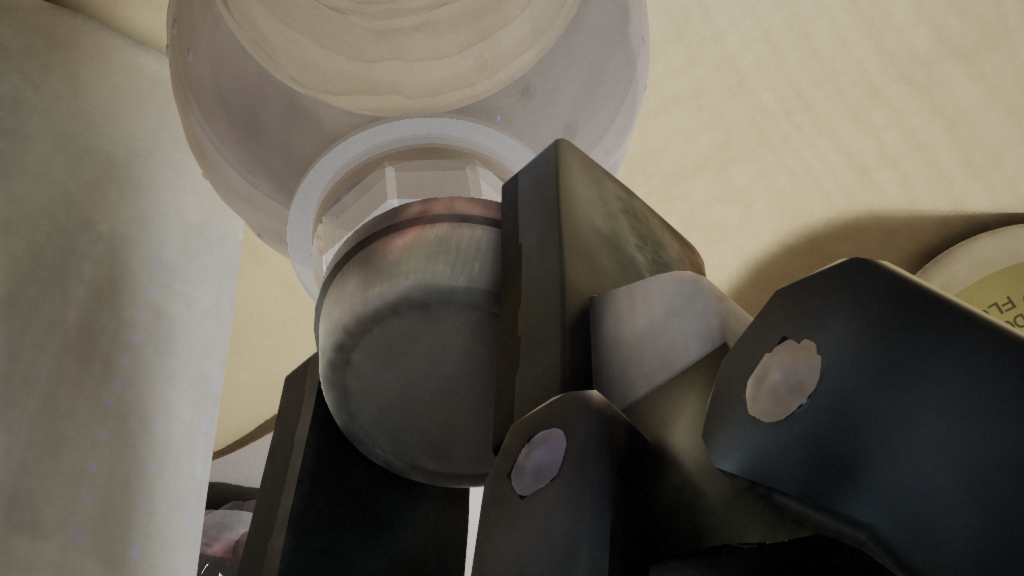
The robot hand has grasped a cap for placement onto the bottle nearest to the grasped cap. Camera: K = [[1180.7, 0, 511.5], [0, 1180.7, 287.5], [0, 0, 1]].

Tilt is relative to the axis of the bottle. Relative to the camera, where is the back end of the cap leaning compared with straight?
Toward the camera

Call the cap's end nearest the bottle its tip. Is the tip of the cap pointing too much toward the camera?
No

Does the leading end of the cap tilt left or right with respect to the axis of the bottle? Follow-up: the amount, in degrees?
right, 8°
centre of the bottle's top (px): [433, 289]
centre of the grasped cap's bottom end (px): [462, 321]
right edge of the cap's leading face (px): [609, 316]
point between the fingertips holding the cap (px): [484, 305]
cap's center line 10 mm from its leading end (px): [456, 385]
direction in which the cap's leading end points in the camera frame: [0.03, -0.58, 0.81]
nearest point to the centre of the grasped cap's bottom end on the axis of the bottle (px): [437, 322]
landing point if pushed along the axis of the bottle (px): [458, 288]
